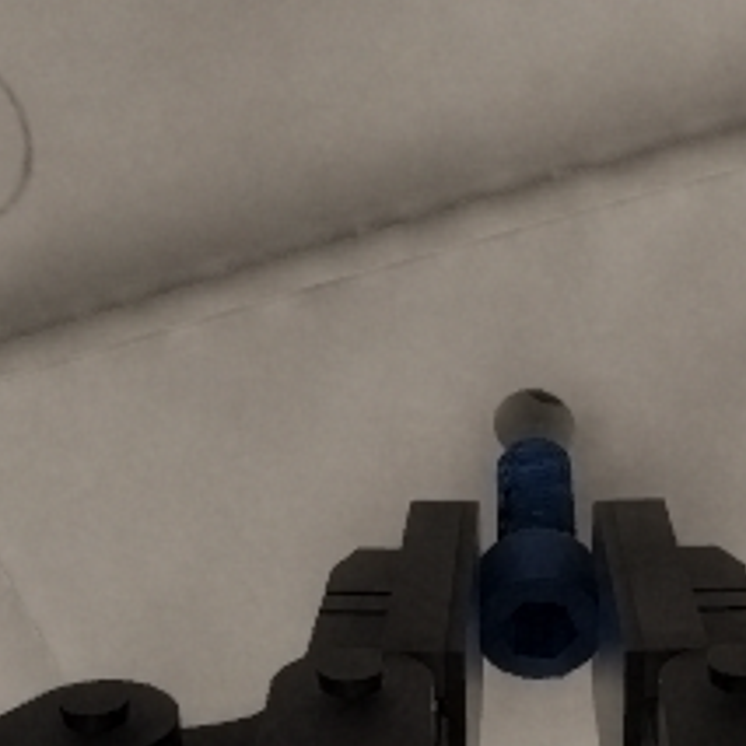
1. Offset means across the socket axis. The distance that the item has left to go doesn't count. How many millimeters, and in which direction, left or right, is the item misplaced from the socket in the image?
1 mm, right

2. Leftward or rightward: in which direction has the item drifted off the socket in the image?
Rightward

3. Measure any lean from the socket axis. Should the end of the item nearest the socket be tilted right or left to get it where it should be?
right

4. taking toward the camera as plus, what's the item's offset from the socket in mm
-3 mm

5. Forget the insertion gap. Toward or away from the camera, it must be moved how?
Toward the camera
